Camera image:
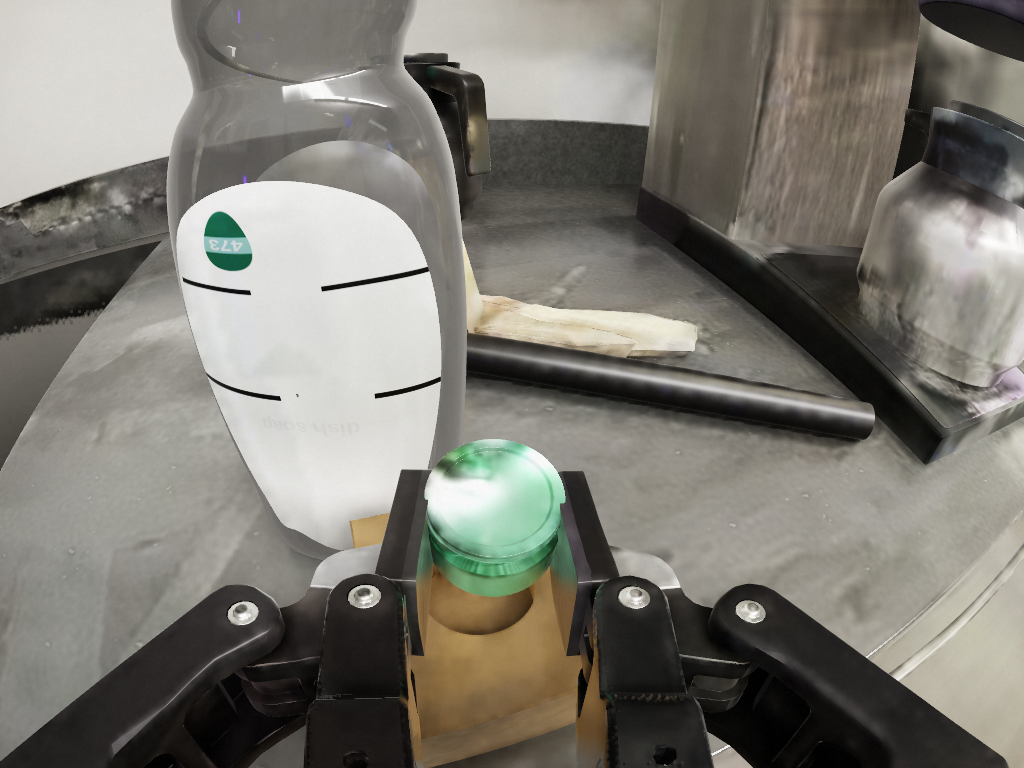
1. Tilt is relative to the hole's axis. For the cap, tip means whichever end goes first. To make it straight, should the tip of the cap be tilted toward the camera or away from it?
The tip should be tilted 10° toward the camera.
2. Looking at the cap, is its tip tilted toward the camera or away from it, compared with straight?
away
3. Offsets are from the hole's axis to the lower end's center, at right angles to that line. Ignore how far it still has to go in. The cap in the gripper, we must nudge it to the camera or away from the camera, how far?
Away from the camera, 3 mm.
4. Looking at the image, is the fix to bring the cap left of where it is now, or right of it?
The fix is to bring it left.
